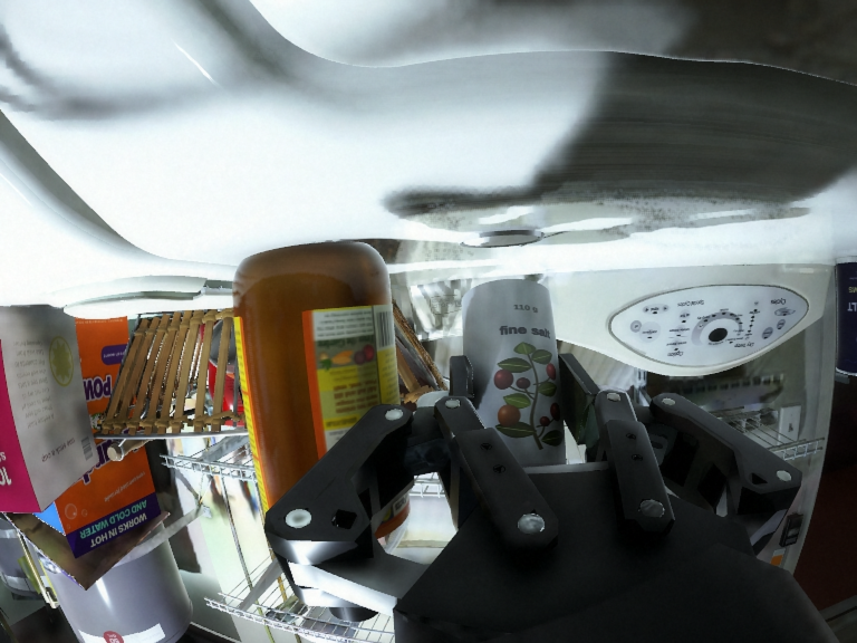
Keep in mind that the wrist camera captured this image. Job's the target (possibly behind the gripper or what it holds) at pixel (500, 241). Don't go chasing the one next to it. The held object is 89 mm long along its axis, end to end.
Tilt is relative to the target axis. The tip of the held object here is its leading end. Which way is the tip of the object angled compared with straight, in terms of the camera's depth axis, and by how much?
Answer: Away from the camera, 26°
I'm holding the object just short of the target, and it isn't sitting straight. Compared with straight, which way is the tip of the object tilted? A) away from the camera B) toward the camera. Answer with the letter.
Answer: A
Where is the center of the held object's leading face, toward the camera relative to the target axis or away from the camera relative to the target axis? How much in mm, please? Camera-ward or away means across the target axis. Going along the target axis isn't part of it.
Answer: Unclear from this view: somewhere between 4 mm toward and 12 mm away. I'd look again from closer, or from another side.
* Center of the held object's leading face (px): x=506, y=300
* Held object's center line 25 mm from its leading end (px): x=510, y=353
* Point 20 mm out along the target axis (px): x=504, y=285
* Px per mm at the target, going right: 2.2
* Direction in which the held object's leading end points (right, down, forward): [0.00, -0.92, 0.40]
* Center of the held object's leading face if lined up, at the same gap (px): x=505, y=300
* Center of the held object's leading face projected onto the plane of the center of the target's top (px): x=501, y=241
